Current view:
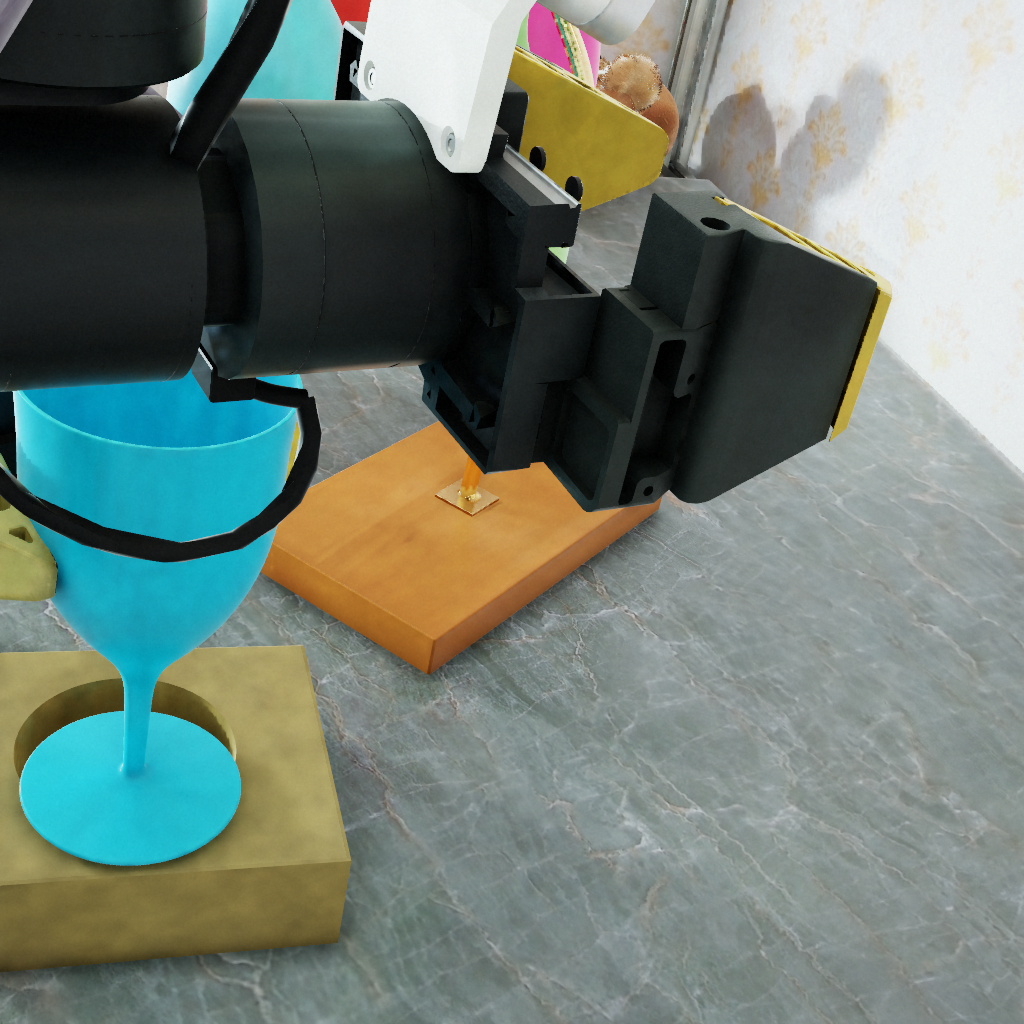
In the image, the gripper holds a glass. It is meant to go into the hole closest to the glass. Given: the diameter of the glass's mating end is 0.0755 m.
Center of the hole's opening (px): (127, 748)
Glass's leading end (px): (132, 785)
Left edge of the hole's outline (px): (13, 747)
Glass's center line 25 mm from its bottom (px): (135, 732)
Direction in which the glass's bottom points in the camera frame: [-0.18, 0.82, 0.54]
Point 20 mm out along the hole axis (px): (128, 706)
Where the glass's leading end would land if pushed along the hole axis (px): (132, 789)
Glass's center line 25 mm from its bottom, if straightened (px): (134, 732)
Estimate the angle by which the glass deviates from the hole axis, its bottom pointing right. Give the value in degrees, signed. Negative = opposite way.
-0.6
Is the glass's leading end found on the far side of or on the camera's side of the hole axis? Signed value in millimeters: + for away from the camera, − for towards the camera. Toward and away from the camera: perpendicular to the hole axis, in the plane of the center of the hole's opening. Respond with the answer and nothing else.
-21
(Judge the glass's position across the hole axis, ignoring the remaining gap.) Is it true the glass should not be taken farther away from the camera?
No
